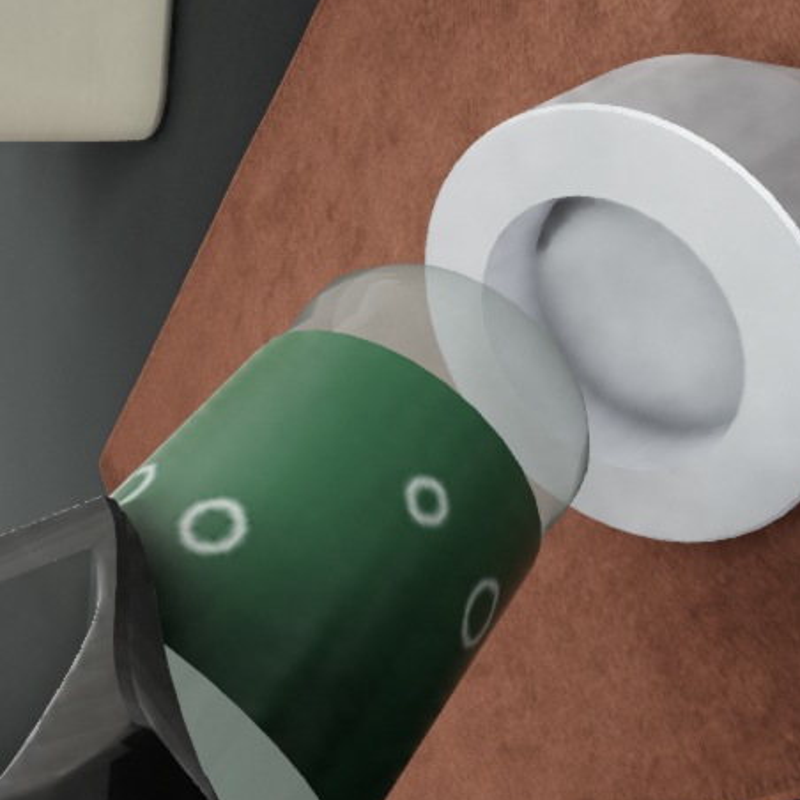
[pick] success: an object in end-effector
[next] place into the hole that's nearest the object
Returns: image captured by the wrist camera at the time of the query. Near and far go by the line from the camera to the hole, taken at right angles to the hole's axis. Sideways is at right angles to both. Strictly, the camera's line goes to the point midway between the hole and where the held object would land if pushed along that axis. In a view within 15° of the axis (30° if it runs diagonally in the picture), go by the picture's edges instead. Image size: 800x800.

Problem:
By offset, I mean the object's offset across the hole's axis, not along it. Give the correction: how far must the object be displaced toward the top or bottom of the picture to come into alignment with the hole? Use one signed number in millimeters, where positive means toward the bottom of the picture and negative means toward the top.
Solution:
+9.2 mm
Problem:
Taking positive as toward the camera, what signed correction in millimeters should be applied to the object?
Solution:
+4.2 mm
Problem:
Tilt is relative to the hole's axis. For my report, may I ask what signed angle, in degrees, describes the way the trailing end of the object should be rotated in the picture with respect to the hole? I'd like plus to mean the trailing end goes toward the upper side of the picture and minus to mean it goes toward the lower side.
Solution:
+14°
